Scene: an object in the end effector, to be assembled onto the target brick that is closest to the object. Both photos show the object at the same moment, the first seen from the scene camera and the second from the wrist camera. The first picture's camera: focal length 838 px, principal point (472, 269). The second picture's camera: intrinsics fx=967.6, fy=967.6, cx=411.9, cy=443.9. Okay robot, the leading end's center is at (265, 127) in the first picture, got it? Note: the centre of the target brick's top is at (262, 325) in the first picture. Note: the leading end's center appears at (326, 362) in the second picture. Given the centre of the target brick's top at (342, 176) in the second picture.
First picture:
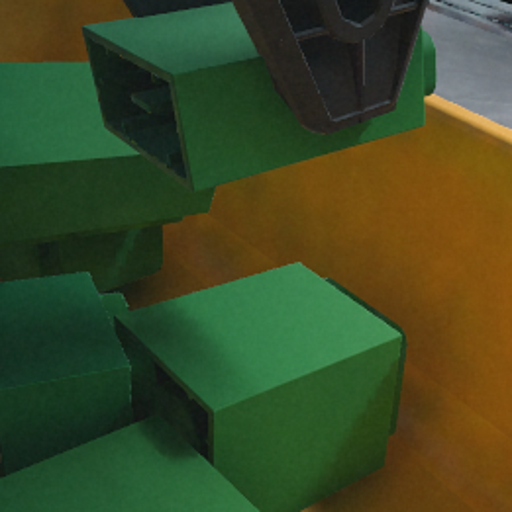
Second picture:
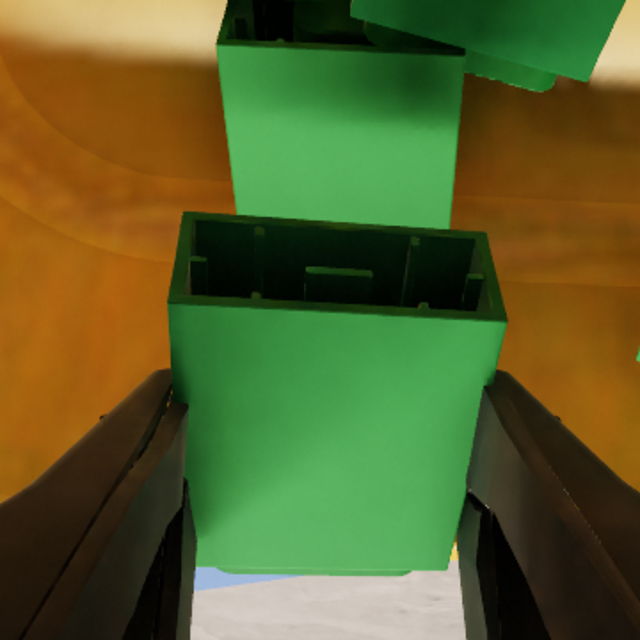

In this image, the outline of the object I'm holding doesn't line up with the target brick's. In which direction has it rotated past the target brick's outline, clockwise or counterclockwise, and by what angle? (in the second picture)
Clockwise, 5°.
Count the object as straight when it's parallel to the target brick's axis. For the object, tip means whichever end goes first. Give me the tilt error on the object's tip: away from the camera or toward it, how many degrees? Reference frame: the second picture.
Away from the camera, 8°
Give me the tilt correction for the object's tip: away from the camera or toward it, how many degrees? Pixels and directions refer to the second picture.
Toward the camera, 8°
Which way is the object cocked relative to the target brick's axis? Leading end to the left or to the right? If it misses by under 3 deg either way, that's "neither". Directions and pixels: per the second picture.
left
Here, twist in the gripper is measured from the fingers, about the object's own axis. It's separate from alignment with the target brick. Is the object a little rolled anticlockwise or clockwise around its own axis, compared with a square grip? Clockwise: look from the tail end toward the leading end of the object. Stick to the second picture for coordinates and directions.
clockwise
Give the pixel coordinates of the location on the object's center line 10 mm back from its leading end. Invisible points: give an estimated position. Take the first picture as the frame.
(257, 64)
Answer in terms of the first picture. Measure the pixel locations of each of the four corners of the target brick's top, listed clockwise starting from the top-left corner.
(111, 314), (298, 260), (404, 334), (212, 412)
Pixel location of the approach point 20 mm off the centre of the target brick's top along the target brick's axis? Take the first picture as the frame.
(266, 223)
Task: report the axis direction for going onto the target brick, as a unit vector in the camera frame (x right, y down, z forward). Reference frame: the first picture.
[-0.15, 0.87, 0.47]
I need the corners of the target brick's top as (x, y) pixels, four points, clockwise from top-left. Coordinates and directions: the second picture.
(212, 42), (467, 53), (446, 283), (242, 275)
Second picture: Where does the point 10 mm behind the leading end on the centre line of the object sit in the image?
(327, 420)
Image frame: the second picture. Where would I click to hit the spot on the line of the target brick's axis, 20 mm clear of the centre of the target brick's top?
(334, 270)
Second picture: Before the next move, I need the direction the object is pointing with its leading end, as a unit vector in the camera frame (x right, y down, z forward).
[-0.08, -0.70, 0.71]
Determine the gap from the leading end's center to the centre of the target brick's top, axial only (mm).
36.9
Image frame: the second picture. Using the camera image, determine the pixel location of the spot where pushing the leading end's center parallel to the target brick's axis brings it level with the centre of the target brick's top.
(343, 172)
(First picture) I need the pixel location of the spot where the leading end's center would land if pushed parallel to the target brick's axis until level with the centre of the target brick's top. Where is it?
(258, 325)
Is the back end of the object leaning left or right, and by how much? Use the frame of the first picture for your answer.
Left, 9°
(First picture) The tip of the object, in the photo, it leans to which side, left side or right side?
right
